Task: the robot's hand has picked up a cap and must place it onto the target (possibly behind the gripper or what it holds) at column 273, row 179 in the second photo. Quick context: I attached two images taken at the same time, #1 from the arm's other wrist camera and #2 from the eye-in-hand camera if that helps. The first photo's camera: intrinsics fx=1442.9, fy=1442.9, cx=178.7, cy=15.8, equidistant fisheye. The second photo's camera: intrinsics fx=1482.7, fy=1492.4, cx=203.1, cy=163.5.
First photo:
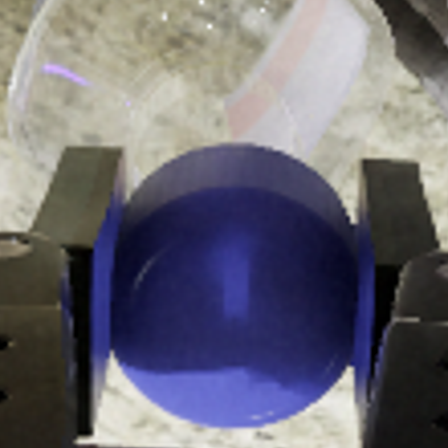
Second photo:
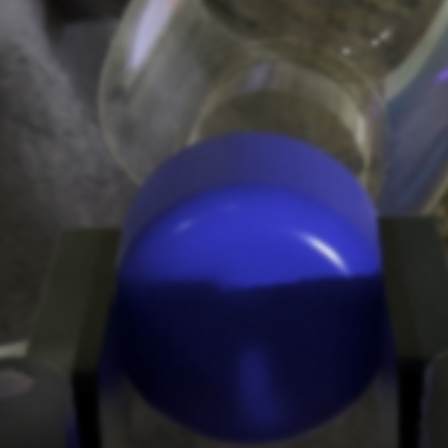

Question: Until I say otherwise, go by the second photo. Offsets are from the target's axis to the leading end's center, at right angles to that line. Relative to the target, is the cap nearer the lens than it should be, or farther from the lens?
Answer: Nearer

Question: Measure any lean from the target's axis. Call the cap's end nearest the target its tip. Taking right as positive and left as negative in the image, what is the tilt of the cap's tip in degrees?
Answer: -5°
